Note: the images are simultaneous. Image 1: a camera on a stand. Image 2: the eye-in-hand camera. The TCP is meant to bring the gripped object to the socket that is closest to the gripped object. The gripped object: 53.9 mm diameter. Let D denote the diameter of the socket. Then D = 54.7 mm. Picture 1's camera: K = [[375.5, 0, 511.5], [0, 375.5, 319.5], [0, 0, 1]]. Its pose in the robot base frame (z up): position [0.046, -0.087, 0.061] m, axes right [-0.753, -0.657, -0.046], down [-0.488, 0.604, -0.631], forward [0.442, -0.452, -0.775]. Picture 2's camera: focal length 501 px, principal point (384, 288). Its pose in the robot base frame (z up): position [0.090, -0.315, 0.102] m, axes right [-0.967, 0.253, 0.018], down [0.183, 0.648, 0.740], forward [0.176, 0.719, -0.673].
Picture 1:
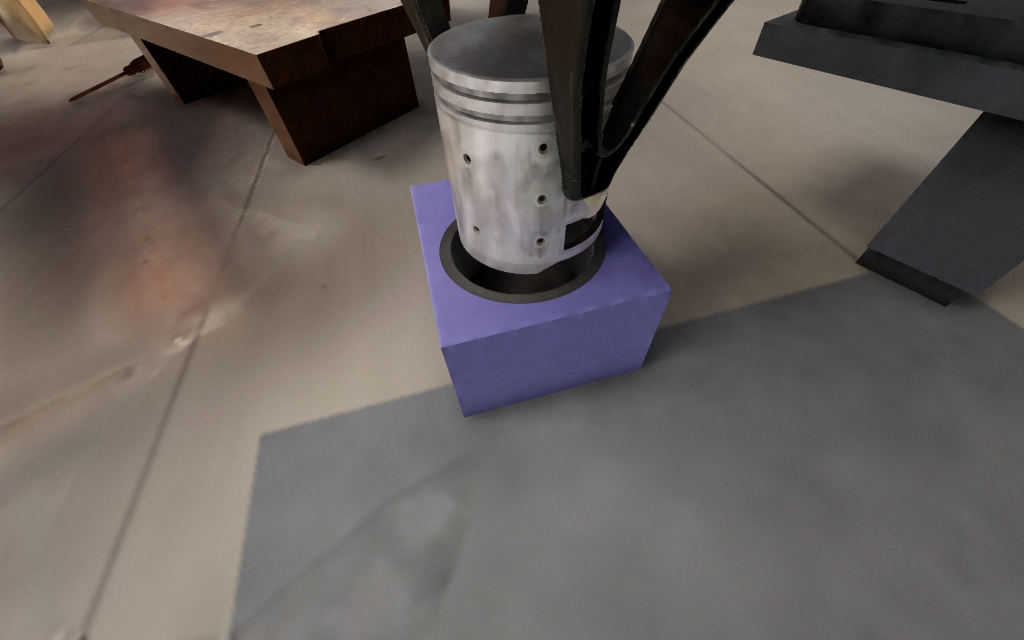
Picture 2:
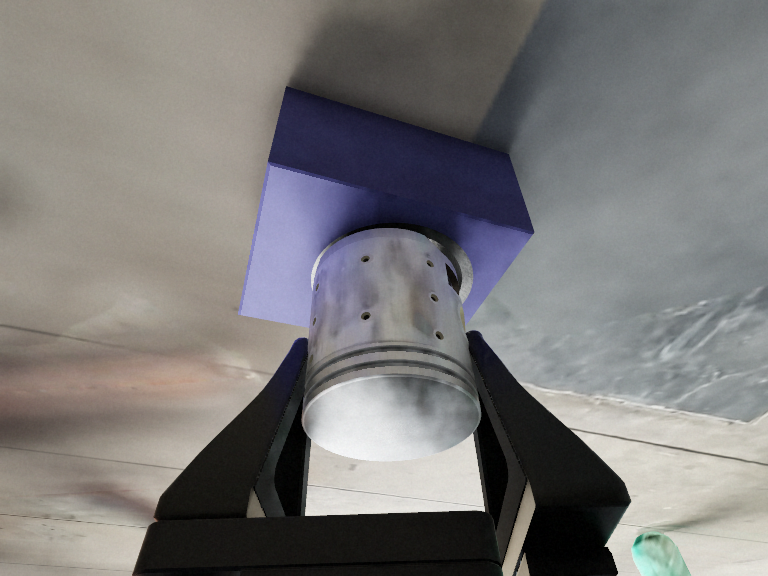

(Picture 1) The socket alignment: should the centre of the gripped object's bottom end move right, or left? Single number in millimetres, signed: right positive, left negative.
-3.0
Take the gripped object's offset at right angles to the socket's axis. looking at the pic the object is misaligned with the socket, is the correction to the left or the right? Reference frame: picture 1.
to the left
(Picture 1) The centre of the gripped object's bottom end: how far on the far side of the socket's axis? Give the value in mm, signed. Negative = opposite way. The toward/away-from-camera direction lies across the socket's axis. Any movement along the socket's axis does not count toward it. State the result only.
+5.4
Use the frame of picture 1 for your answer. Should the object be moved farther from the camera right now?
No
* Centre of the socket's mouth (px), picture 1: (521, 242)
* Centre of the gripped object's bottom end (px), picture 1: (529, 224)
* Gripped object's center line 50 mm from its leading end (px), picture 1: (529, 78)
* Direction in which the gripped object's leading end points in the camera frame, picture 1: [0.03, 0.63, 0.78]
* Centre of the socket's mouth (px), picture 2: (392, 284)
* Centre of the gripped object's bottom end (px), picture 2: (385, 282)
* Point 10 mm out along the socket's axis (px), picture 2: (392, 304)
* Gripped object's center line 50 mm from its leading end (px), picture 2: (390, 398)
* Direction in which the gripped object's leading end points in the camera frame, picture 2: [-0.03, -0.74, 0.68]
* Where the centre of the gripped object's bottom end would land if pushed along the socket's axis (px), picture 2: (385, 275)
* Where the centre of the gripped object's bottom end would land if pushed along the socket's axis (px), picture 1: (529, 232)
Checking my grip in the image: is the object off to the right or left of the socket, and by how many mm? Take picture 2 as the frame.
Left, 2.6 mm
